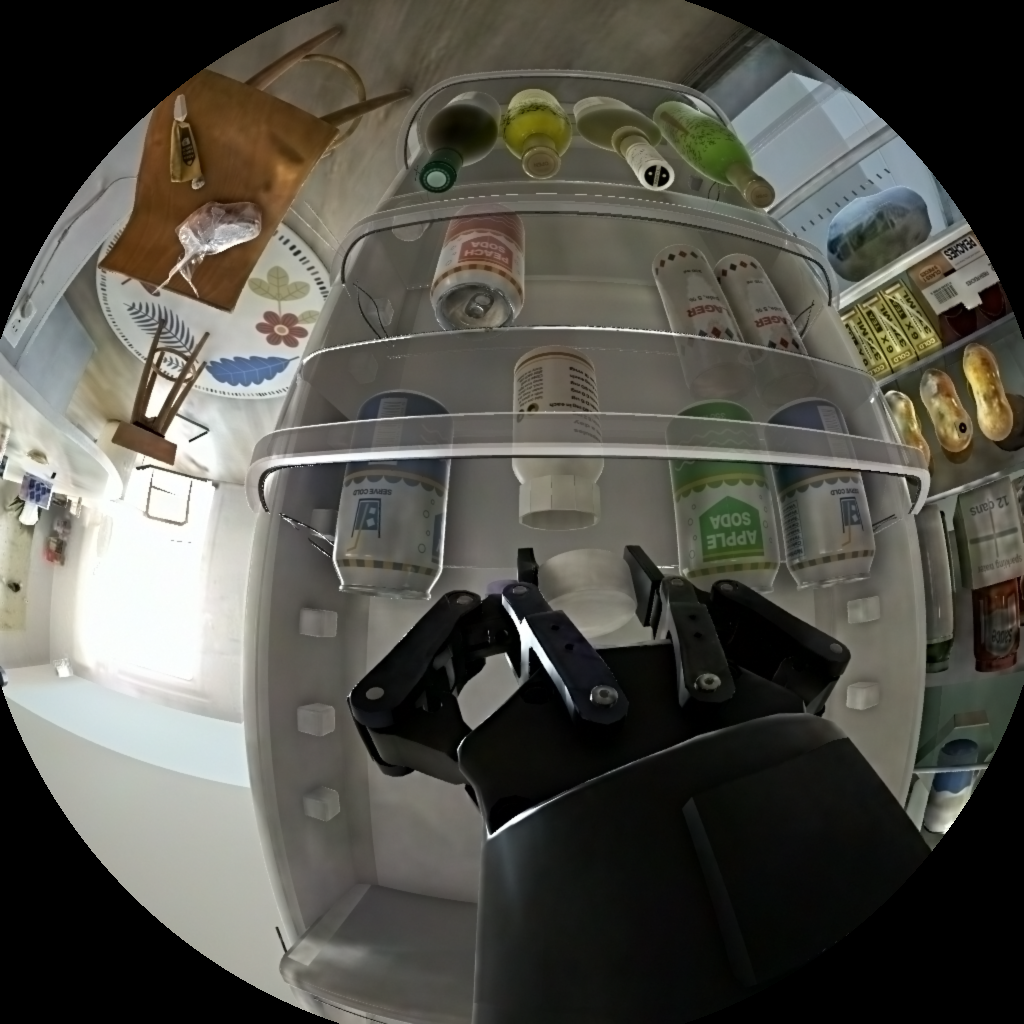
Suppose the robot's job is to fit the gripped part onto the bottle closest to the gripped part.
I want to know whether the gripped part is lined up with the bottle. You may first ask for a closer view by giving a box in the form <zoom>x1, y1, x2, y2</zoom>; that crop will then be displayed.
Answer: <zoom>440, 420, 670, 650</zoom>
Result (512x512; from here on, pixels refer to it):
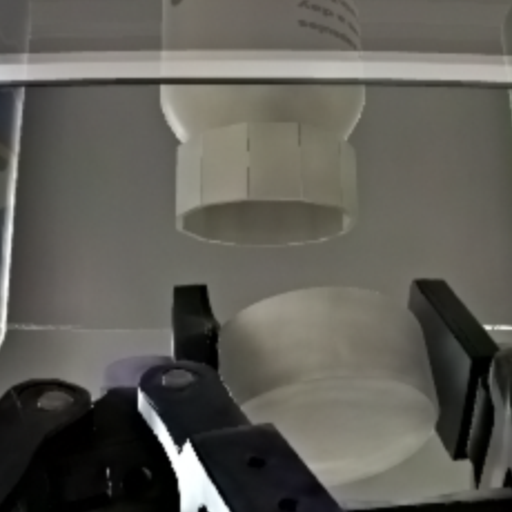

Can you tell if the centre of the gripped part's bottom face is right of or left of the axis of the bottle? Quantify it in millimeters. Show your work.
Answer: Leading end at (313, 357), bottle at (265, 225)
Gap along the axis ≈ 27.4 mm
Pushed straight on, it lands at (311, 223)
Its miss has a component of 46.2 px right
Scale that way ≈ 4.85 px/mm
Offset = 46.2 / 4.85 = 9.5 mm
Answer: 9.5 mm right

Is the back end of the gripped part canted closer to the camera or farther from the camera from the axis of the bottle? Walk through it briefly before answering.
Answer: If it were straight, the gripped part would be seen about 84° from end-on
It's seen about 56° from end-on
Its back end leans 84 - 56 = 28° closer to the camera, so its leading end points farther from the camera
Answer: closer
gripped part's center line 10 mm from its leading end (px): (319, 399)
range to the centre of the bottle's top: 17.1 cm
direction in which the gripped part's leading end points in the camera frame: [-0.01, -0.70, 0.72]
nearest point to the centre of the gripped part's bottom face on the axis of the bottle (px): (265, 357)
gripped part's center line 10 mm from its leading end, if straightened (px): (313, 407)
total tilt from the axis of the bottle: 30 degrees
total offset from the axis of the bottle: 9.6 mm
